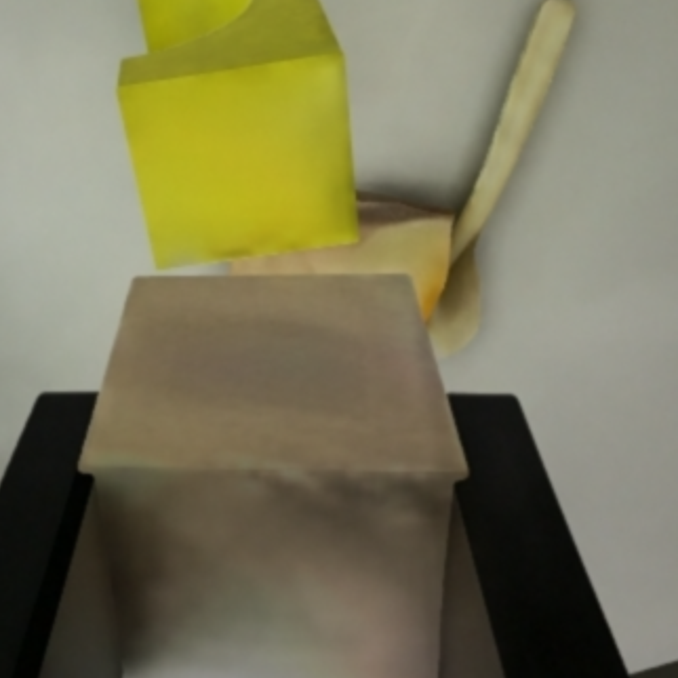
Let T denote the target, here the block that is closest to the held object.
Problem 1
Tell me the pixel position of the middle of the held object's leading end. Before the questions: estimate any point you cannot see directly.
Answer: [272, 386]
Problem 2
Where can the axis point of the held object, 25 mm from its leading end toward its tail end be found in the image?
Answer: [272, 575]
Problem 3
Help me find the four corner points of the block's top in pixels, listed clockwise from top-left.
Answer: [113, 86], [345, 50], [360, 244], [155, 273]
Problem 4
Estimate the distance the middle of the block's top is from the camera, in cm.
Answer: 11.7 cm
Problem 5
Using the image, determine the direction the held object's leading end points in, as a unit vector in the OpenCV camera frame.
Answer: [0.08, -0.41, 0.91]
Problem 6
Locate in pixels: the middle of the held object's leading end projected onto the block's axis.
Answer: [264, 320]
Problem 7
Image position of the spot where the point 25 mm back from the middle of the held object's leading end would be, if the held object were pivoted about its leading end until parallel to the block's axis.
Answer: [301, 596]
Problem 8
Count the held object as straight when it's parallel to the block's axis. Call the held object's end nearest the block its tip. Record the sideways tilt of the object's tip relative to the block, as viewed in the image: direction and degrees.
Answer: Right, 5°
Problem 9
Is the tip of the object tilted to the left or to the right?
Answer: The tip is tilted to the right.
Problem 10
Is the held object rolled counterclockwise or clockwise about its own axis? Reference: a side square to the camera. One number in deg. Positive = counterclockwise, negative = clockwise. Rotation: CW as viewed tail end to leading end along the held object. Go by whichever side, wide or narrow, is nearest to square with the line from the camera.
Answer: 1
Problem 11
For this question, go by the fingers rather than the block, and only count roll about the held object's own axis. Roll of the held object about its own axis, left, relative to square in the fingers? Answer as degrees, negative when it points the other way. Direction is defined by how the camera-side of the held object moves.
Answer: 0
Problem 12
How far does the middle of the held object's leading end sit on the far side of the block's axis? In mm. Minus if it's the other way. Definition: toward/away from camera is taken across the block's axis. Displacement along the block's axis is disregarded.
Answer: 9.2
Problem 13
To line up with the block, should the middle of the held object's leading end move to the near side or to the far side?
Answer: Near side
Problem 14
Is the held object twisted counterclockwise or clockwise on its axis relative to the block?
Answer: Clockwise
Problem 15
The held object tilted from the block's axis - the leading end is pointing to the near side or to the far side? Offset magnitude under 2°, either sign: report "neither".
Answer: Far side
